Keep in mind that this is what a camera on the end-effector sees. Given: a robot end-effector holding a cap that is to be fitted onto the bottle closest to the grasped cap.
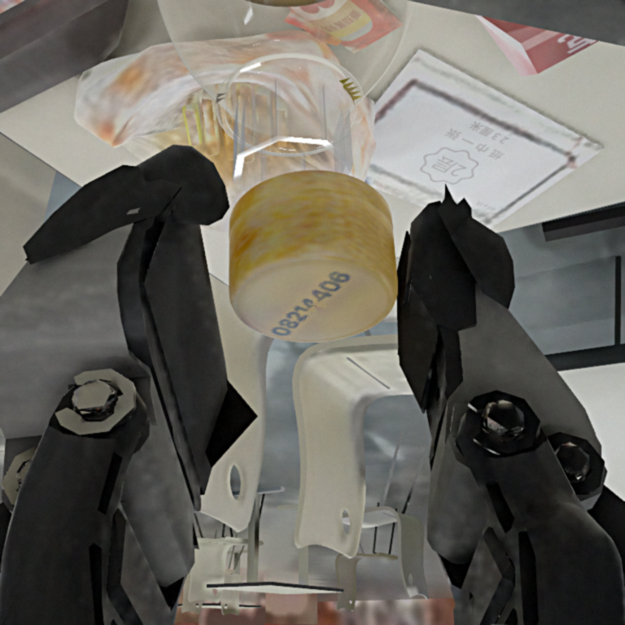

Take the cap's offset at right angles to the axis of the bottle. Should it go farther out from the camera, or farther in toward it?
Farther out from the camera, 4.6 mm.
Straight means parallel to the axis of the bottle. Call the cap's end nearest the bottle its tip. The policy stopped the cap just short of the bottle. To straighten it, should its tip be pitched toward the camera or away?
Its tip should be pitched toward the camera.
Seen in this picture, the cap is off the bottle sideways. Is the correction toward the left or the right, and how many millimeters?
Toward the left, 3.2 mm
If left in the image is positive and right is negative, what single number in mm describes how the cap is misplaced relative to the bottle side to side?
-3.2 mm
